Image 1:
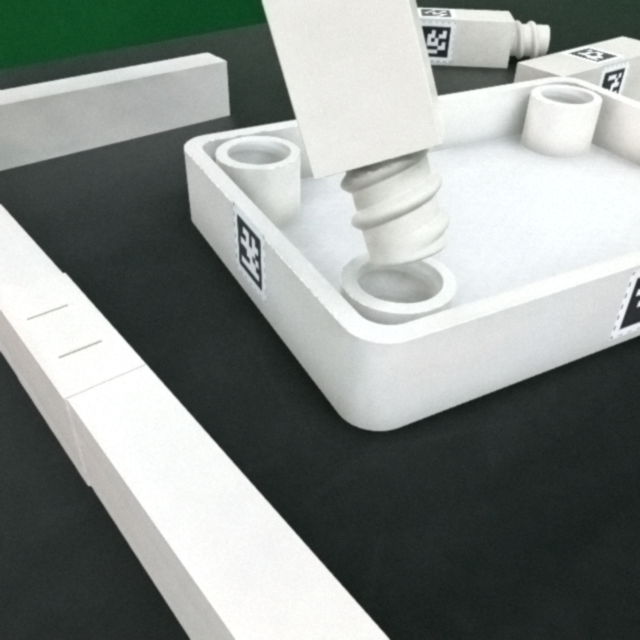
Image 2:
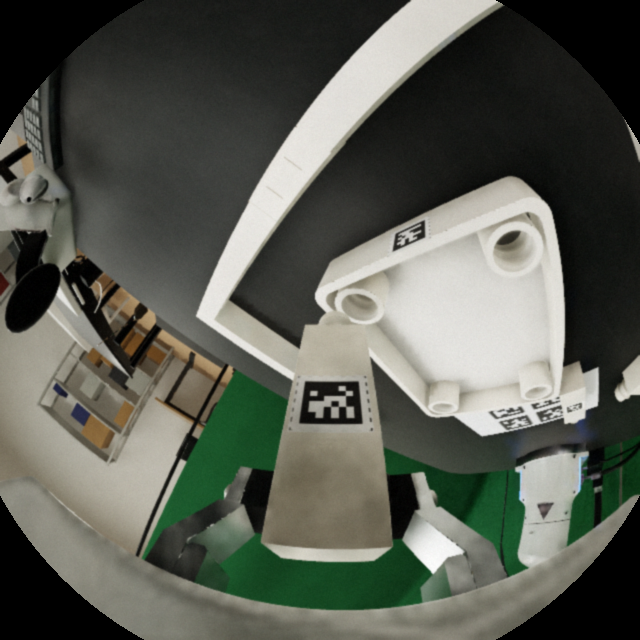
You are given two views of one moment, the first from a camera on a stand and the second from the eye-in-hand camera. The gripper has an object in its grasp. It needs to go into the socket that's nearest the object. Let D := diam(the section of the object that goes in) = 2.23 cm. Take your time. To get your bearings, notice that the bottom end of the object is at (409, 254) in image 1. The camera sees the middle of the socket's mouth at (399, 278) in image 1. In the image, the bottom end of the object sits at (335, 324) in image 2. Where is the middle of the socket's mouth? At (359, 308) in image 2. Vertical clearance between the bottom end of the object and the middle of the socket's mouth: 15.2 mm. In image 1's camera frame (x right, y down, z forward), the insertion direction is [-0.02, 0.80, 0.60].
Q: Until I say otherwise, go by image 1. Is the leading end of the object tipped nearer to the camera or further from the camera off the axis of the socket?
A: Nearer
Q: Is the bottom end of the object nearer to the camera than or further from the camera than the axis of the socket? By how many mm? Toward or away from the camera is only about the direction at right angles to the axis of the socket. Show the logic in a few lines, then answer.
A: Image 1: leading end at (409, 254), socket at (399, 278)
Image 2: leading end at (335, 324), socket at (359, 308)
Let g be the gap along the axis, d the offset away from image 1's camera, and s the offset to the right in image 1
s ≈ 1.9 mm
In image 1 it looks 6.3 mm out along the axis: 0.84 g + 0.54 d = 6.3
In image 2 it looks -11.4 mm across the axis (right is positive): 0.98 d + 0.18 s = -11.4
Solving: g = 15.2 mm, d = -12.0 mm
So: 12.0 mm nearer
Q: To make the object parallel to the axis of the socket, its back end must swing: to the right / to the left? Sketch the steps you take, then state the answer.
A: Leading end at (409, 254)
50 mm back along its center line: (357, 53)
If it were straight, that would be at (432, 51)
The difference has a component of 77.8 px to the left
At about 4.5 px/mm, that's 77.8 / 4.5 = 17.3 mm
Its back end leans asin(17.3 / 50) = 20° that way, so its leading end points to the right
So: Right
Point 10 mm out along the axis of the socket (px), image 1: (402, 248)
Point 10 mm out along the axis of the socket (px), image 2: (356, 319)
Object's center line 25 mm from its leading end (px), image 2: (334, 347)
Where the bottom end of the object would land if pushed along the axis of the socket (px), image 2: (341, 307)
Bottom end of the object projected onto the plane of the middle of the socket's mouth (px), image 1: (404, 303)
